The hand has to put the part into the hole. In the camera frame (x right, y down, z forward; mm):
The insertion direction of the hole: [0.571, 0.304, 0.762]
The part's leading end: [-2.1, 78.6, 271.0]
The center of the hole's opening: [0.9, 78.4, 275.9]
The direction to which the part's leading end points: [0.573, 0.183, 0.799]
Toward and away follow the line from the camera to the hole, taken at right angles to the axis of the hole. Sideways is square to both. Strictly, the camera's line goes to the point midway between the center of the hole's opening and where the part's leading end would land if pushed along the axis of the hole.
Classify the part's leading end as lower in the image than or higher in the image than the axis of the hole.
lower
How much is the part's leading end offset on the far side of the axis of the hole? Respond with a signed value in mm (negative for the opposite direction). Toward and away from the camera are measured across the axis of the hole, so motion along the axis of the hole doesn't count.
-0.5
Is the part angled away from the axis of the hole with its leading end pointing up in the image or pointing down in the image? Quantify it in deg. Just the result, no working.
up, 7°
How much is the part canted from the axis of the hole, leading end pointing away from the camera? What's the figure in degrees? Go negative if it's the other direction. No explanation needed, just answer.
1
